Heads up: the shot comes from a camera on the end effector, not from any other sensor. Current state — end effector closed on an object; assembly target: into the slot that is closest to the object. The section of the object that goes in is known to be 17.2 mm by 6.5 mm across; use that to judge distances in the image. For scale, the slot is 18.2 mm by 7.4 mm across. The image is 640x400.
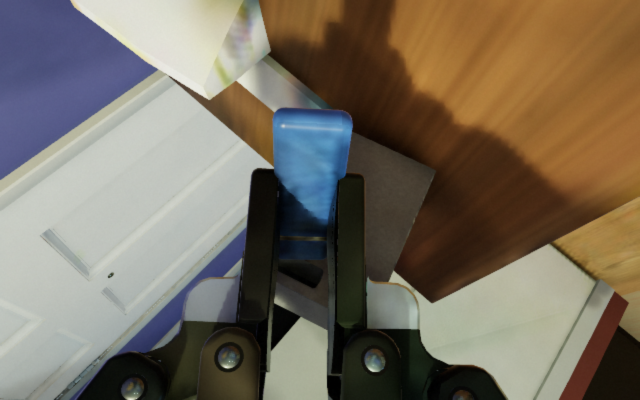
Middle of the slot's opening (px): (296, 268)
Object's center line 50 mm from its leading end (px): (314, 138)
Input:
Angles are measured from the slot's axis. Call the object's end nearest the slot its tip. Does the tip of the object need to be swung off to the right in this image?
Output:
No.
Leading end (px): (300, 254)
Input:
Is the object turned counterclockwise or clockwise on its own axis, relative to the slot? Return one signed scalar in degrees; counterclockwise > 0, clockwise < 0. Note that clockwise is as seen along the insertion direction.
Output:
27
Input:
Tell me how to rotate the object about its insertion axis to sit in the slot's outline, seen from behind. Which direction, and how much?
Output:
Clockwise, 27 degrees
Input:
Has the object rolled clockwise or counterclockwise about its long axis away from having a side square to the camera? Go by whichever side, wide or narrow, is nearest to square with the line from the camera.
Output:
Counterclockwise
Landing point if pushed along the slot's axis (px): (297, 268)
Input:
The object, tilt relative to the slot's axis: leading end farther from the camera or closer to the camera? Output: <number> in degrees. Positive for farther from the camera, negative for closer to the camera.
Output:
-10
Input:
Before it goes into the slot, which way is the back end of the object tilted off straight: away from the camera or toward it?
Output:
The back end is tilted 10° away from the camera.
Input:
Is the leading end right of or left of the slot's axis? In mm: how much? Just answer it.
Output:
0 mm
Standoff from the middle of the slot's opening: 14 mm
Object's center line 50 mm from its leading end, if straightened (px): (317, 171)
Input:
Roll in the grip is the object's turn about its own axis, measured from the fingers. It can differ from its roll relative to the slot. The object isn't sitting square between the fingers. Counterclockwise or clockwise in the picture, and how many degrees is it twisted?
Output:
Counterclockwise, 4°
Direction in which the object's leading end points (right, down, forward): [-0.10, 0.61, 0.79]
